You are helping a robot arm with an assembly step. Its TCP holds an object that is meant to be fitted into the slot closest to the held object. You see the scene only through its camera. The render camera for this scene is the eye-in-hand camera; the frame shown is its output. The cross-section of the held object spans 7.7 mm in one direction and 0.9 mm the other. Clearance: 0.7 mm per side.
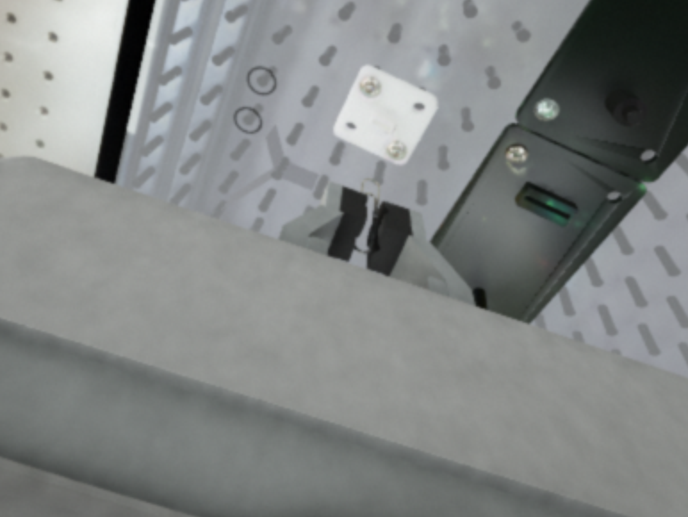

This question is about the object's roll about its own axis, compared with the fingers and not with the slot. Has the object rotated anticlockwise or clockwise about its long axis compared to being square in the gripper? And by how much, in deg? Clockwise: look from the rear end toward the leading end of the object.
Can't tell exactly from this view: probably between 12 degrees clockwise and 17 degrees anticlockwise. A closer look or another angle would help.
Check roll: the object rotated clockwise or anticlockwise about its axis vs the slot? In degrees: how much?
Hard to tell from this view: probably between 21 degrees clockwise and 8 degrees anticlockwise. I'd look again from closer, or from another side.
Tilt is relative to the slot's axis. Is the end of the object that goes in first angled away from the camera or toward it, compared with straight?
toward
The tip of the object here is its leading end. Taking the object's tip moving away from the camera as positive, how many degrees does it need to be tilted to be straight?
7°
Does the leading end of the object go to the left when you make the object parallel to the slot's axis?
no
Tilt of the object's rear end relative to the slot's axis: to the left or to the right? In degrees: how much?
4 degrees right
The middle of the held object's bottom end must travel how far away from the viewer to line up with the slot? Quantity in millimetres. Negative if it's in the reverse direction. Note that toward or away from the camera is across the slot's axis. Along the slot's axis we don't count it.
-6.1
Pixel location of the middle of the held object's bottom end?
[371, 178]
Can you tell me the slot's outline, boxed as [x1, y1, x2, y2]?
[371, 119, 392, 131]
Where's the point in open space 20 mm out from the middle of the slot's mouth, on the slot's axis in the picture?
[376, 148]
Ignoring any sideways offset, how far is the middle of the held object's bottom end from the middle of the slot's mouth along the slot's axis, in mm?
33.0 mm
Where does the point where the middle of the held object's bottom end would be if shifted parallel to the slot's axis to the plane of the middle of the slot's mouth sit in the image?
[381, 136]
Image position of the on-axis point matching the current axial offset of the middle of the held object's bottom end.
[372, 165]
